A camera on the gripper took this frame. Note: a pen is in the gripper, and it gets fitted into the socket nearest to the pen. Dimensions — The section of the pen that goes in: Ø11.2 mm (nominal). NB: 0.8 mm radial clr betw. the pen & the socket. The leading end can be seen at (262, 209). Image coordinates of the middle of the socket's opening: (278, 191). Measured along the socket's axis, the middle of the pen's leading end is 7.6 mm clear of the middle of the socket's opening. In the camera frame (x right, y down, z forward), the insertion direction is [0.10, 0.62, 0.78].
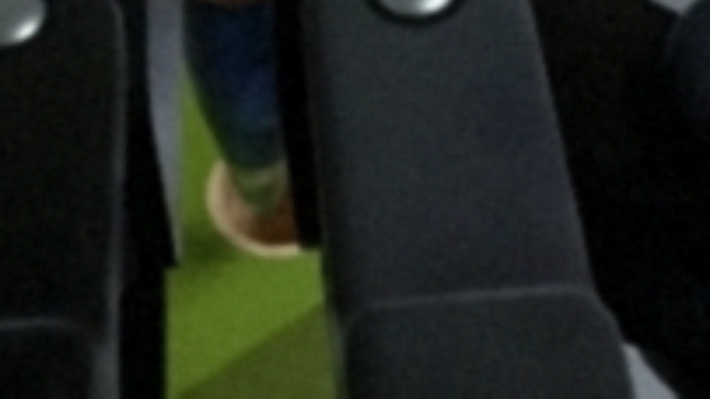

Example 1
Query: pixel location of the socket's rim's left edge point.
(218, 197)
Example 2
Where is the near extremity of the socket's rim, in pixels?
(284, 245)
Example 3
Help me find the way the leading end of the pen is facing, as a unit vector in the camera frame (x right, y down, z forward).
[0.09, 0.60, 0.79]
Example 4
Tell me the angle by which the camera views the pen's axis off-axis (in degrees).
28 deg
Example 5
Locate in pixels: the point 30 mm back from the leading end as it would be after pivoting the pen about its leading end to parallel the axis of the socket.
(244, 45)
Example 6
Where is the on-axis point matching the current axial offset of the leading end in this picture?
(275, 155)
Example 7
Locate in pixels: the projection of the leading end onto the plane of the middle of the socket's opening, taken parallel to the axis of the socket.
(266, 244)
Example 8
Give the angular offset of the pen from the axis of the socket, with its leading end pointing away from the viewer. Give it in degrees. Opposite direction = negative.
1
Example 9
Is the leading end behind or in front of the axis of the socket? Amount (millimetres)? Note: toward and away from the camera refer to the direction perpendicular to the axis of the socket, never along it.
in front, 6.0 mm
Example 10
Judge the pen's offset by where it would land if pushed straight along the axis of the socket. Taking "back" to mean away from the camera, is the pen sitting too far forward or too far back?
too far forward
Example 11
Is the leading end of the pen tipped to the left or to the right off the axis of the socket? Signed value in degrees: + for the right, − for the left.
0
